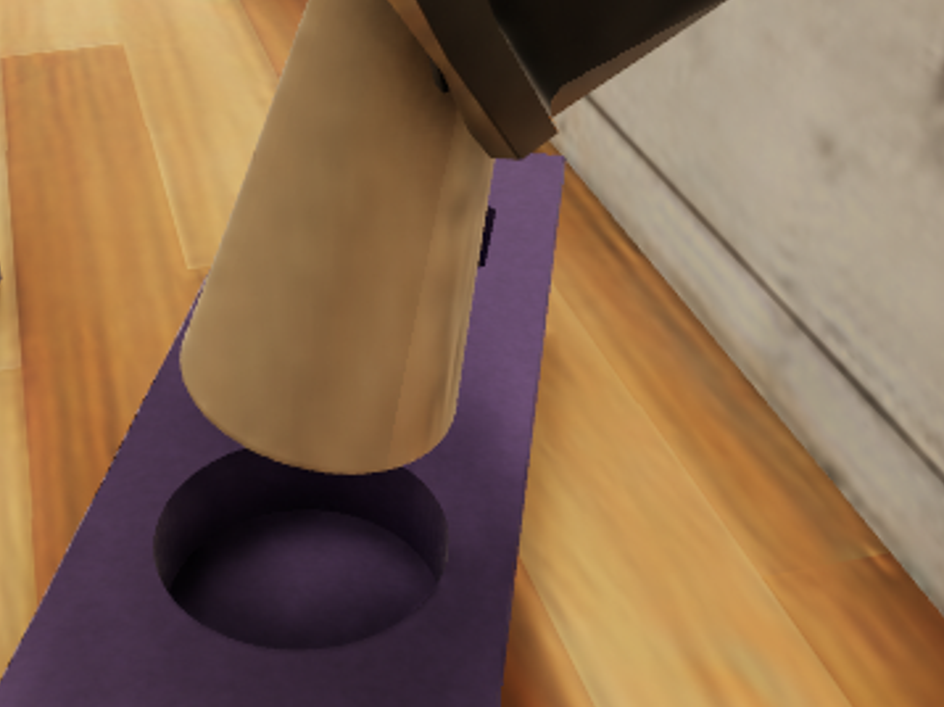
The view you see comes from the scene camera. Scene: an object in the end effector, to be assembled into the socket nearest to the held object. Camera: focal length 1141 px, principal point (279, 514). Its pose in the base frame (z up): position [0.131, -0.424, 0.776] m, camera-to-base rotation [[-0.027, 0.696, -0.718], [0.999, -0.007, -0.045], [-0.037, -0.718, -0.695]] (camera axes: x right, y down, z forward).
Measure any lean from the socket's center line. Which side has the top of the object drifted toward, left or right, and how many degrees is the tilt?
Right, 12°

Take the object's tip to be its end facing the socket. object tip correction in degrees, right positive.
12

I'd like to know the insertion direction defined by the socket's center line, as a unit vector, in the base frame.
[0.00, 0.00, -1.00]

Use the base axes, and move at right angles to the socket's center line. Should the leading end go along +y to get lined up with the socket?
No

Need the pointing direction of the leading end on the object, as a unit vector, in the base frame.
[-0.01, -0.22, -0.98]

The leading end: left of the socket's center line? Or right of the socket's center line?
Right

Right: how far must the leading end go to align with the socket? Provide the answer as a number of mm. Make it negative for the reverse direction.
-1.9

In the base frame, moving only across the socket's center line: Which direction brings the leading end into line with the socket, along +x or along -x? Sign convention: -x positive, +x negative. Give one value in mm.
-0.4

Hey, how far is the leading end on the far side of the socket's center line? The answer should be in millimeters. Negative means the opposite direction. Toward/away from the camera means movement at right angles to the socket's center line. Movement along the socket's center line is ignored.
0.4

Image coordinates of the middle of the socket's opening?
(300, 534)

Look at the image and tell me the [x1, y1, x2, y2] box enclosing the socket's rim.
[153, 439, 449, 649]

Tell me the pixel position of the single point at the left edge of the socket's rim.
(153, 538)

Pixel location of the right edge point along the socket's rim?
(448, 531)

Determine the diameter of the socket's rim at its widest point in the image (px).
296 px

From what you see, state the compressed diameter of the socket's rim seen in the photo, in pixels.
210 px

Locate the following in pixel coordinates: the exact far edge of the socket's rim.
(299, 439)

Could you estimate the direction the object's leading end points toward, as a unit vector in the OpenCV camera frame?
[-0.18, 0.70, 0.70]

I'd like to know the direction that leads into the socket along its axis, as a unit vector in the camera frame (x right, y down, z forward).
[0.04, 0.72, 0.69]

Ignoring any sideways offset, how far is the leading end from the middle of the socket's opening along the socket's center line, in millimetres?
18.1 mm

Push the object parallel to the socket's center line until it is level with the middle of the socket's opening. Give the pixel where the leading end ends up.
(320, 531)

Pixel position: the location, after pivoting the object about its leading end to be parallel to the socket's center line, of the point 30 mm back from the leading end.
(311, 26)

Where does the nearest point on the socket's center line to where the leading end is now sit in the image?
(295, 385)
